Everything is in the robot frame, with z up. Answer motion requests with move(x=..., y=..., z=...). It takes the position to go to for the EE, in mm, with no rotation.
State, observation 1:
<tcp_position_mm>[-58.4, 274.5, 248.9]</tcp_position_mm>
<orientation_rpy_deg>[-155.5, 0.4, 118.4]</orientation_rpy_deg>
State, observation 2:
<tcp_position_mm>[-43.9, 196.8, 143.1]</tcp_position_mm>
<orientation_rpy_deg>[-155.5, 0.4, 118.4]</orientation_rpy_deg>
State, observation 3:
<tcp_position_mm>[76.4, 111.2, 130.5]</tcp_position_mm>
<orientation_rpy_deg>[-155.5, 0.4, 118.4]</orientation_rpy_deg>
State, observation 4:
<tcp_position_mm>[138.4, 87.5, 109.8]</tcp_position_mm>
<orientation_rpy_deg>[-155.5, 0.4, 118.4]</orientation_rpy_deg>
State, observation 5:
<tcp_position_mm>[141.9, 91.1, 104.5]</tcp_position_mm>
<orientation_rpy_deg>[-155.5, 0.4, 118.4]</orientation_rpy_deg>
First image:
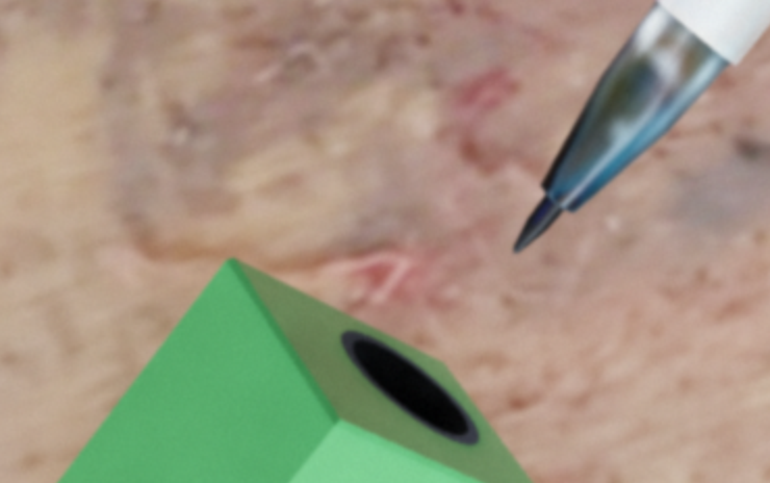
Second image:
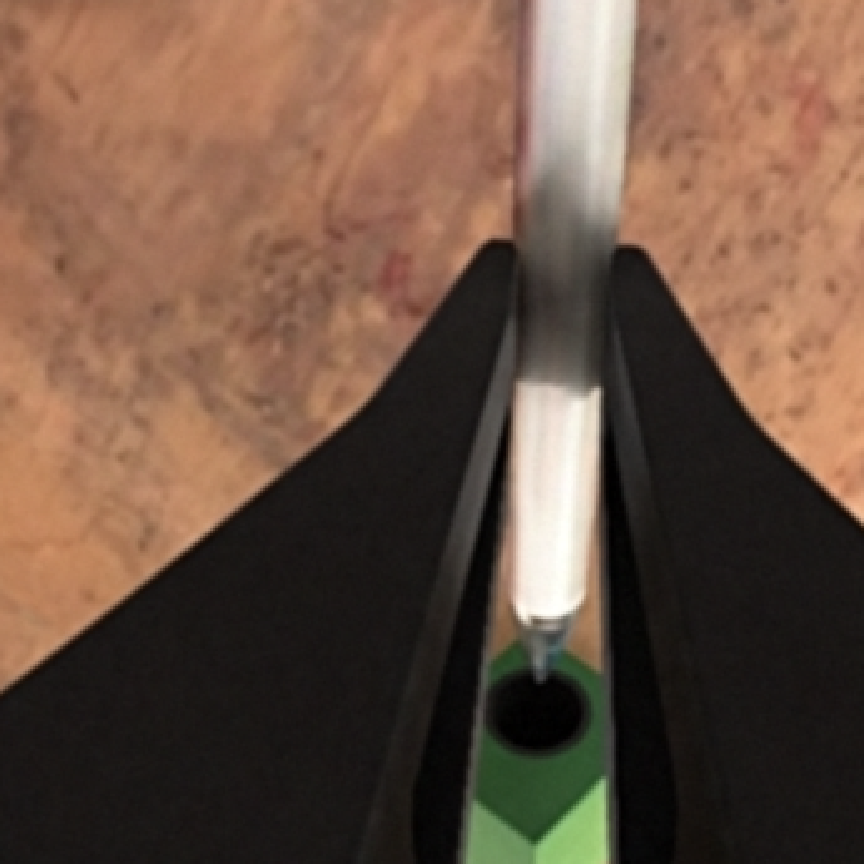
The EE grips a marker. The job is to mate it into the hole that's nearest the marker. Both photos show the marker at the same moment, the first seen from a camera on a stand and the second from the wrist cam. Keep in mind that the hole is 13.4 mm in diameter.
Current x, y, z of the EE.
[141.9, 91.1, 104.5]
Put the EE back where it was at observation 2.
move(x=-43.9, y=196.8, z=143.1)
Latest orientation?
[-155.5, 0.4, 118.4]
